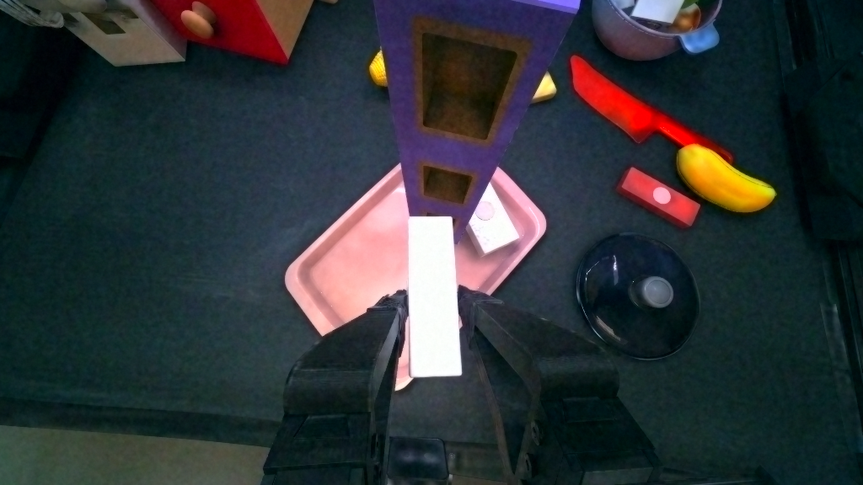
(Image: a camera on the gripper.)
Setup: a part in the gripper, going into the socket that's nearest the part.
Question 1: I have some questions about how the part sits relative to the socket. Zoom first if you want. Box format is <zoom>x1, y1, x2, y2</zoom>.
<zoom>240, 110, 600, 470</zoom>
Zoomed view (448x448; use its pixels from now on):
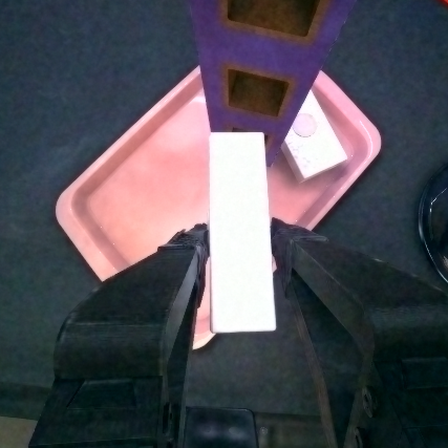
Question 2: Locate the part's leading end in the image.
(234, 149)
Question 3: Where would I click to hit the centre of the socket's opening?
(255, 95)
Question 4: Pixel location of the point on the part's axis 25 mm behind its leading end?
(236, 206)
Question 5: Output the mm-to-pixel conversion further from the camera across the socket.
0.9
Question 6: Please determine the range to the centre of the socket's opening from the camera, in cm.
16.6 cm
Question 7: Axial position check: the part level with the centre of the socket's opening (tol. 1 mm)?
No
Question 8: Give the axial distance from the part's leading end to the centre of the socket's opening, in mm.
25.6
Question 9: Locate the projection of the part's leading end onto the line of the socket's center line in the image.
(242, 150)
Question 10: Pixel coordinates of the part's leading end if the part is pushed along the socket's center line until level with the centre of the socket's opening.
(248, 95)
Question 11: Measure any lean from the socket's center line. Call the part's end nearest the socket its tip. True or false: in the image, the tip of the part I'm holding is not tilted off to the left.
False
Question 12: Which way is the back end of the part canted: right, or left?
It's canted right.
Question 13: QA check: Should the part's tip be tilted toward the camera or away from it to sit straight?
The tip should be tilted 9.2° toward the camera.
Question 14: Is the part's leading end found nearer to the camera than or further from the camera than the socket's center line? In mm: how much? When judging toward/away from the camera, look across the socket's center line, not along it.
2.3 mm further
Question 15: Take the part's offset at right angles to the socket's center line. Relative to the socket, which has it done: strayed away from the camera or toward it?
away
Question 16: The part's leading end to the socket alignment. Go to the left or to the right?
Right
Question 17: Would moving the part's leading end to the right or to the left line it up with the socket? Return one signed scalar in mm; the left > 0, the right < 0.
-3.1
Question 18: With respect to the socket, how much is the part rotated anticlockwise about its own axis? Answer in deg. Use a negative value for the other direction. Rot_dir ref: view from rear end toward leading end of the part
-0.8
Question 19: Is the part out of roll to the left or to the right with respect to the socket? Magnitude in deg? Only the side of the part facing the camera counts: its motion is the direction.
0.8 deg right
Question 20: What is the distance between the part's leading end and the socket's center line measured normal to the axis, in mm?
3.9
